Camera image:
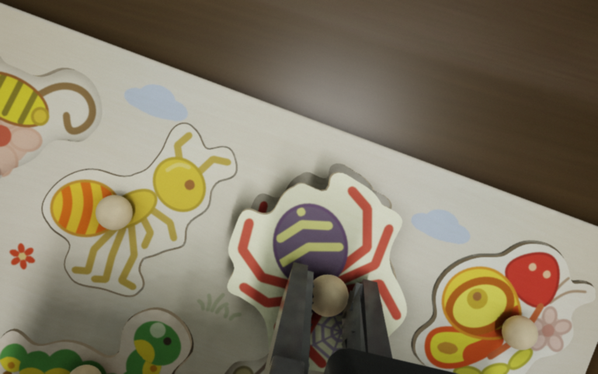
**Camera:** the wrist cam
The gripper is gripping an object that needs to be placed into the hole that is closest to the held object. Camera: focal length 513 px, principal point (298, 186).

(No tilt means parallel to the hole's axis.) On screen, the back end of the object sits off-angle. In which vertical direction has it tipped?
Down
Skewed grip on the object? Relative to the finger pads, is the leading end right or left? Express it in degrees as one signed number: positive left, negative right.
0.6
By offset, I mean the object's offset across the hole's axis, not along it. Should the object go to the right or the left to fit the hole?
It should go to the right.
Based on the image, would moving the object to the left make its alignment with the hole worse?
Yes
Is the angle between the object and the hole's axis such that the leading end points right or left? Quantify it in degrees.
0.7 degrees left
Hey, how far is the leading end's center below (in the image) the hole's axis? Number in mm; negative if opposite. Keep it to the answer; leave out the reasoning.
1.7
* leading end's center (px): (321, 272)
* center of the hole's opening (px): (324, 250)
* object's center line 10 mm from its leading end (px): (325, 281)
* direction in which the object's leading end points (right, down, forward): [-0.06, -0.11, 0.99]
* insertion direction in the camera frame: [-0.05, -0.06, 1.00]
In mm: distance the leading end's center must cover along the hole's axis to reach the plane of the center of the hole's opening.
Hard to tell when looking along the axis: roughly 22 to 43 mm. A side view would settle it.
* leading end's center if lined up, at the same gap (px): (333, 267)
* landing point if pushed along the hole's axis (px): (314, 255)
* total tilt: 3.1 degrees
